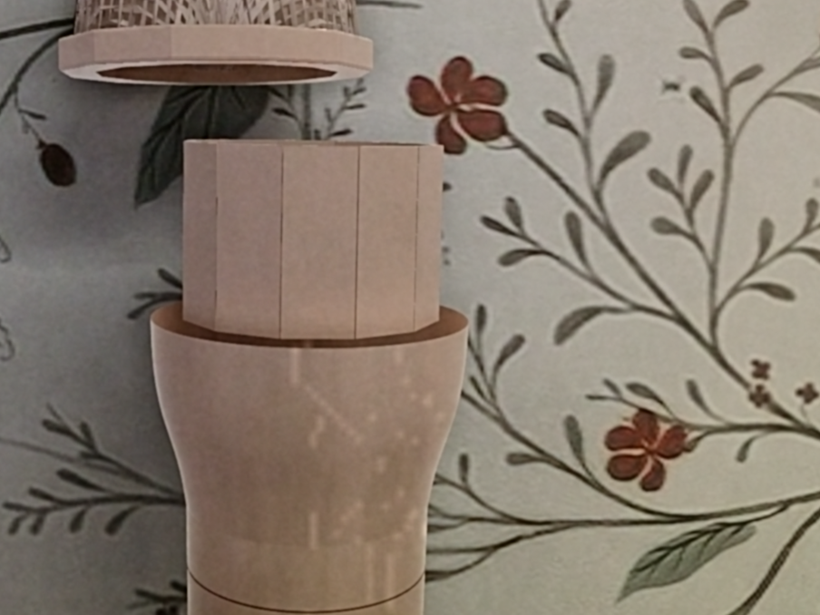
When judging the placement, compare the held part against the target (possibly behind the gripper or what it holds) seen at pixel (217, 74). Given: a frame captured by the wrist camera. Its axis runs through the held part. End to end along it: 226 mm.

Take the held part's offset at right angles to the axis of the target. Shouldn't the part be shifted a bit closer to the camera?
No

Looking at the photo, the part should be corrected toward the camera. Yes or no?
No

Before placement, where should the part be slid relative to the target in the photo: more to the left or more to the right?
It should be slid more to the left.

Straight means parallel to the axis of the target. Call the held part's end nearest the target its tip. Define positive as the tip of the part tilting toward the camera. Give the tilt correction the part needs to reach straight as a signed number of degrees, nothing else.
-2.2

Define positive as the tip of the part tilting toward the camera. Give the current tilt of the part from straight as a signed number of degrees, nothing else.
2.2
